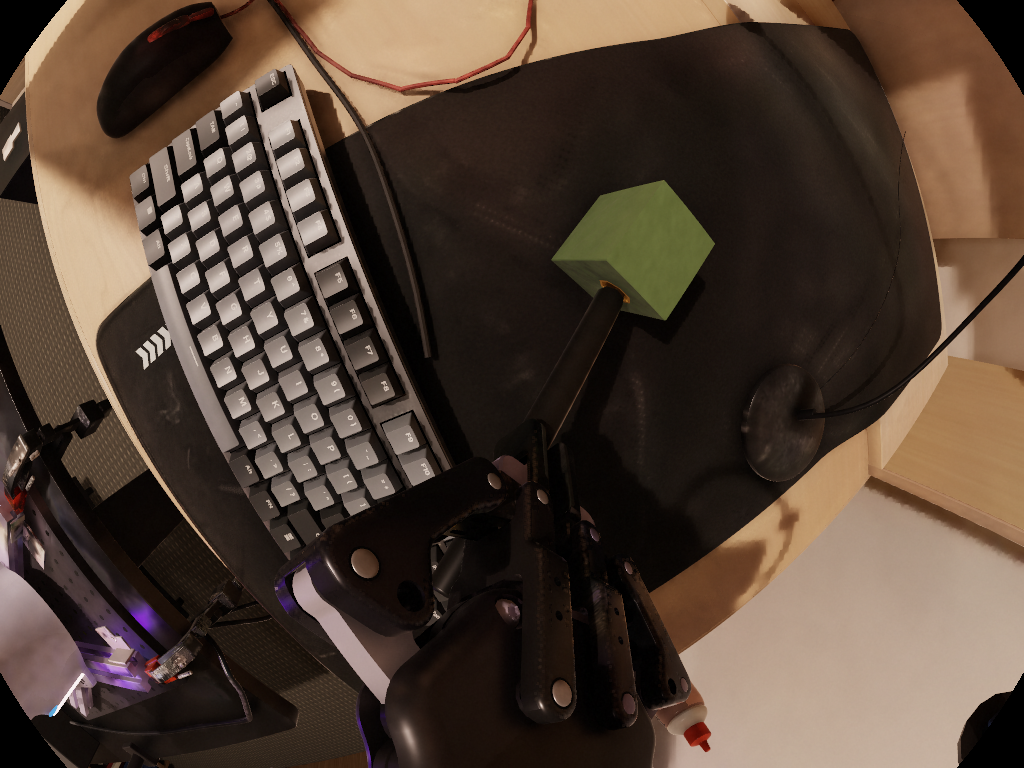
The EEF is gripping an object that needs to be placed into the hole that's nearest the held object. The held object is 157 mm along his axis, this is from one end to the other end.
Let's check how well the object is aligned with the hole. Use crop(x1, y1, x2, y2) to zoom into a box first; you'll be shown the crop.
crop(510, 240, 650, 380)
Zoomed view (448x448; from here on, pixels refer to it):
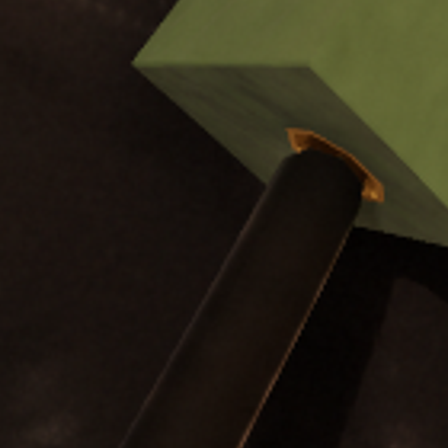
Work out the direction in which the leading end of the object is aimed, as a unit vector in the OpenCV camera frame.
[0.48, -0.78, 0.39]
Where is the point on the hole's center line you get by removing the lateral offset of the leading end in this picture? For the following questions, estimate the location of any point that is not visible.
(323, 183)
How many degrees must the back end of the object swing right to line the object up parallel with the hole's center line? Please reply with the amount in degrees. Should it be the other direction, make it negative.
-6
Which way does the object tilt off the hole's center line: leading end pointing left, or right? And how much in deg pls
Left, 6 degrees
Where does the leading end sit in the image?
(325, 178)
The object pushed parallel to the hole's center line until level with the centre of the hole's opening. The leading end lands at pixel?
(337, 160)
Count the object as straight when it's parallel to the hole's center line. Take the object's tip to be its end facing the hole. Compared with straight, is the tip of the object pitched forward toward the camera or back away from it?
The tip is pitched back away from the camera.
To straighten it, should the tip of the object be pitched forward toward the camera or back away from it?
The tip should be pitched forward toward the camera.
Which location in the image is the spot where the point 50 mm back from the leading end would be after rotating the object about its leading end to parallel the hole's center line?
(142, 432)
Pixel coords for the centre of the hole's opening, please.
(336, 165)
